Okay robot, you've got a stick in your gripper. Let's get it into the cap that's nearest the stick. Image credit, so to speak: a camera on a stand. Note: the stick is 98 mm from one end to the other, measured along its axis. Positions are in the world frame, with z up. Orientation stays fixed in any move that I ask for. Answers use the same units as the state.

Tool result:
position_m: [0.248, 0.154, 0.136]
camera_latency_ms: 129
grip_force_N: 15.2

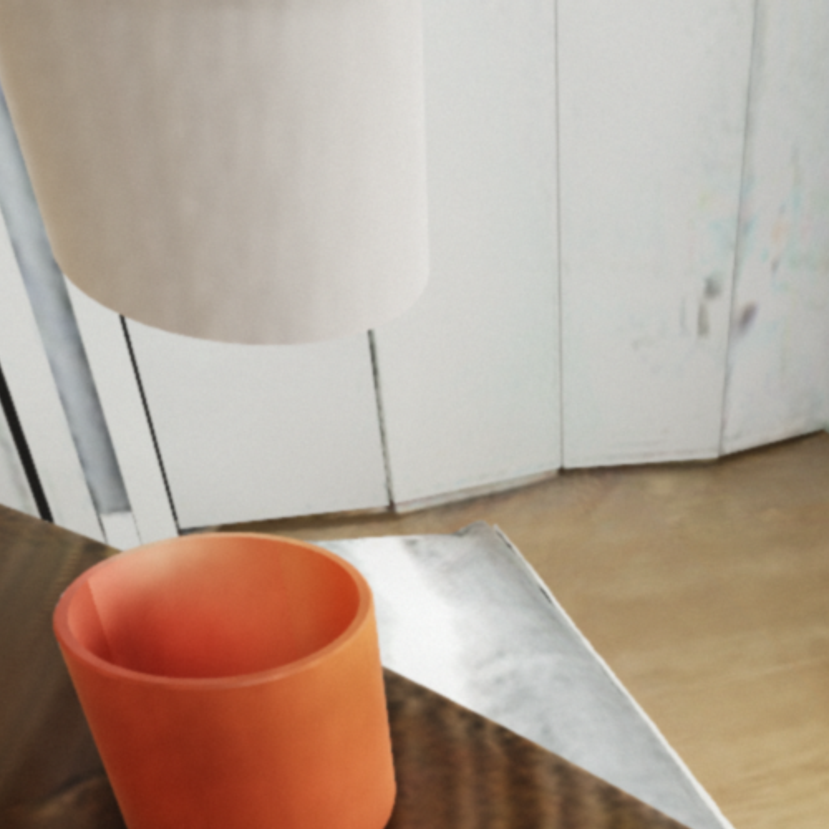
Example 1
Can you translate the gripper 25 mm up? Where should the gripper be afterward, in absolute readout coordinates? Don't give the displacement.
[0.248, 0.154, 0.161]
